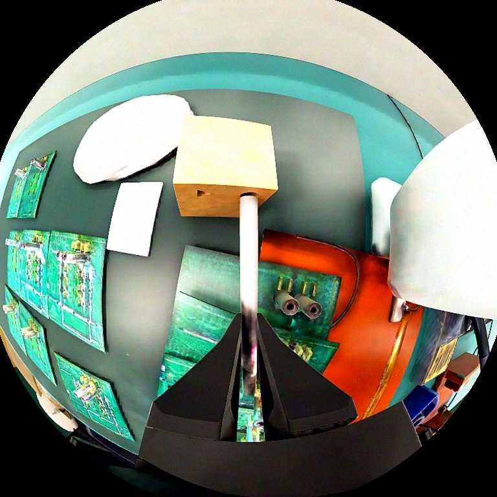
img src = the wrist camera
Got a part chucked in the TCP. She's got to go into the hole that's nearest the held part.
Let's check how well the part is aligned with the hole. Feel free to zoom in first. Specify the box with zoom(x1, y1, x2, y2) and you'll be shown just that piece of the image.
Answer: zoom(210, 160, 310, 260)
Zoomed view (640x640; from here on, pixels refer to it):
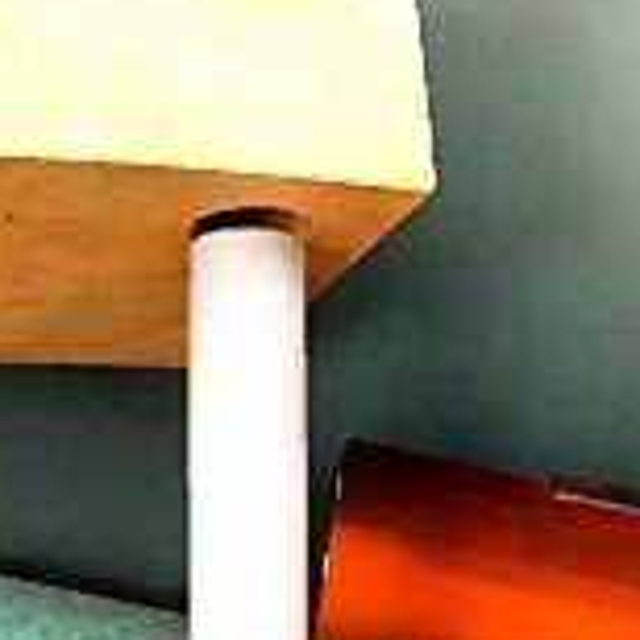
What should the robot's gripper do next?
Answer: Tilt the part's back end 8 deg nearer to the camera, pivoting on its leading end. Then push it straight in.
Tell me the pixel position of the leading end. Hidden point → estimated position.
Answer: (246, 240)
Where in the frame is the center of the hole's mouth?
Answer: (251, 231)
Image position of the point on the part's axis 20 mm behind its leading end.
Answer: (247, 465)
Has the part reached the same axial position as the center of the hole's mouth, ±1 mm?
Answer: yes
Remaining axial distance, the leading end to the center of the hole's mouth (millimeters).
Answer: 1.0 mm
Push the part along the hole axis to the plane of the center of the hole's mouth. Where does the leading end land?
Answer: (246, 230)
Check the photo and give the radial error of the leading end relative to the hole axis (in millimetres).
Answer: 0.6
